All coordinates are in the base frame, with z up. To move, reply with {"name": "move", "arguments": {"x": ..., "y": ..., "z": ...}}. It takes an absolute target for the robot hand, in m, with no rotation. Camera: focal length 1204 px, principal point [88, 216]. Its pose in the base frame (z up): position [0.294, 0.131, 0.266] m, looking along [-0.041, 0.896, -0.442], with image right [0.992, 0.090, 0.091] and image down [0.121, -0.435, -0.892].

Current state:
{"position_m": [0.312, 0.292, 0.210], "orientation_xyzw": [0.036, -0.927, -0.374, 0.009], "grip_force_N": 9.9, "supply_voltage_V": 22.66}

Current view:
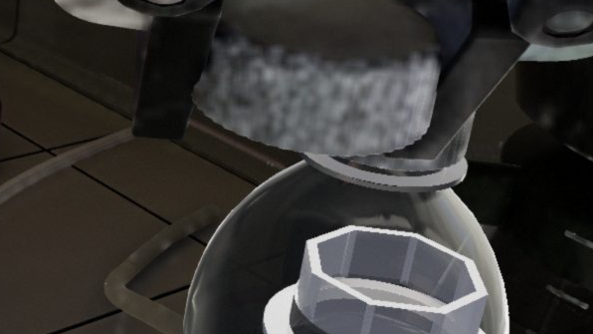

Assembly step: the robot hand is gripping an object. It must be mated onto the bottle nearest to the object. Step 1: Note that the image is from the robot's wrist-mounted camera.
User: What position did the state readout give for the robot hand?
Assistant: [0.312, 0.292, 0.210]
